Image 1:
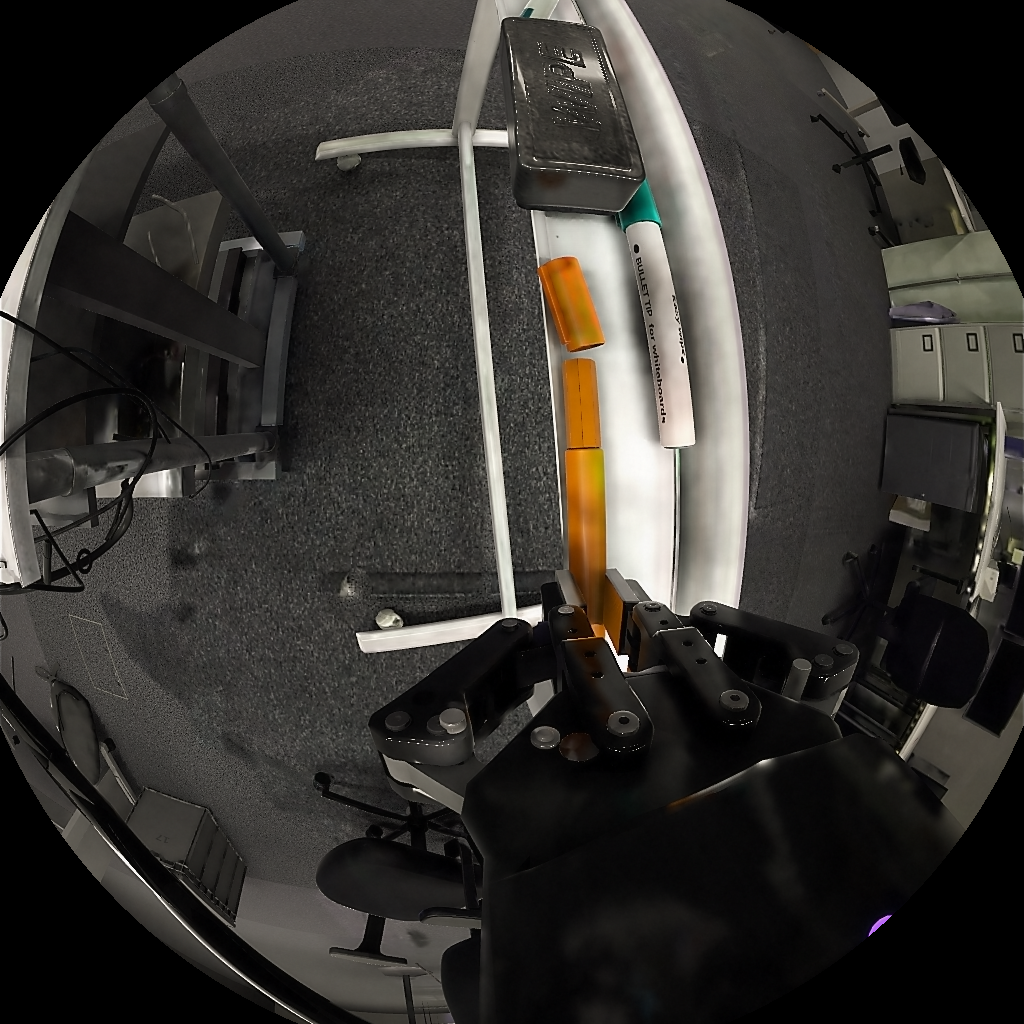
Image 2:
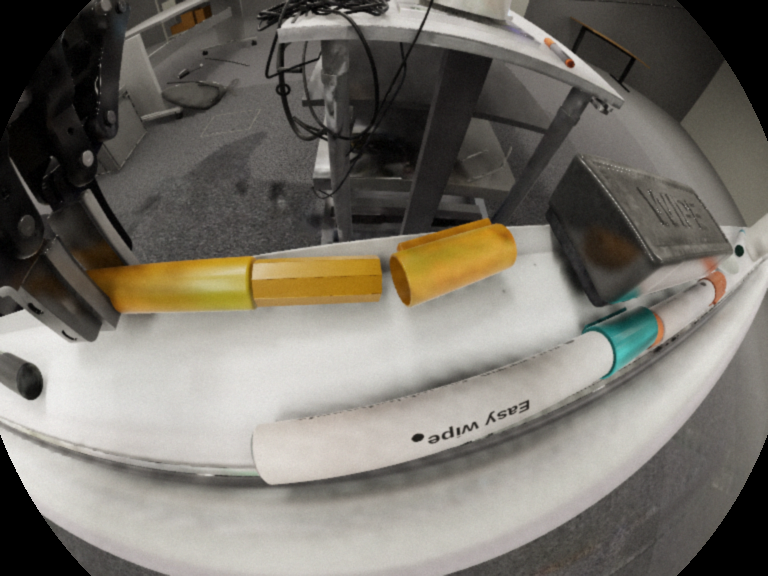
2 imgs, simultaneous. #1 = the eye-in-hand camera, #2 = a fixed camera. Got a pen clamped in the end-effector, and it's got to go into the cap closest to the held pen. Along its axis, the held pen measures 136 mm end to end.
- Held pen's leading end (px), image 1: (578, 362)
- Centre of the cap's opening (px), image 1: (586, 347)
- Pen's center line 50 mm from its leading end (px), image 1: (585, 483)
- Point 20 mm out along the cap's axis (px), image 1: (599, 394)
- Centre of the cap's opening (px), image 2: (399, 281)
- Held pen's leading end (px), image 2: (377, 278)
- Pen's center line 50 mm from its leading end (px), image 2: (212, 285)
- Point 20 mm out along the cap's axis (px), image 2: (332, 303)
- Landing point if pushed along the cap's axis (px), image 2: (393, 273)
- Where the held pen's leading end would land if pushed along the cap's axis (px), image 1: (575, 350)
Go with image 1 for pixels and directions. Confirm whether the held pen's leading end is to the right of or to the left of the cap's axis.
Left
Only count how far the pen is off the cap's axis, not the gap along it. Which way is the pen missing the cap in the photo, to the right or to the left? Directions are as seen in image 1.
It's missing it to the left.
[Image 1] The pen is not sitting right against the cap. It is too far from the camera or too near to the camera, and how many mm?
Too far from the camera, by 0.6 mm.
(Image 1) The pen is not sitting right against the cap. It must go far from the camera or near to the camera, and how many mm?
Near to the camera, by 0.6 mm.
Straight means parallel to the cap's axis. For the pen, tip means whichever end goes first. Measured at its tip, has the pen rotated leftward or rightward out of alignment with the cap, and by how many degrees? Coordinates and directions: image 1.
Rightward, 10.5°
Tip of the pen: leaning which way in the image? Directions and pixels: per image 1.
Right
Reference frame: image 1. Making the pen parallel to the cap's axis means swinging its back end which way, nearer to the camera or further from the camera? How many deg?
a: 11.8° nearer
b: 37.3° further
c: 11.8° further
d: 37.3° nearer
c
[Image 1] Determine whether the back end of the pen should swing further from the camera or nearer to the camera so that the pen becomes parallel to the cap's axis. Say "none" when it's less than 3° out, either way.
Further
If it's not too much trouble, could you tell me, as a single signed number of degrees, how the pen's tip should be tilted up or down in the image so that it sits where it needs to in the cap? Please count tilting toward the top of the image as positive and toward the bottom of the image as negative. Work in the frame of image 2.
+15.7°
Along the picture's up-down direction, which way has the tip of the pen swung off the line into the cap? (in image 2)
Downward
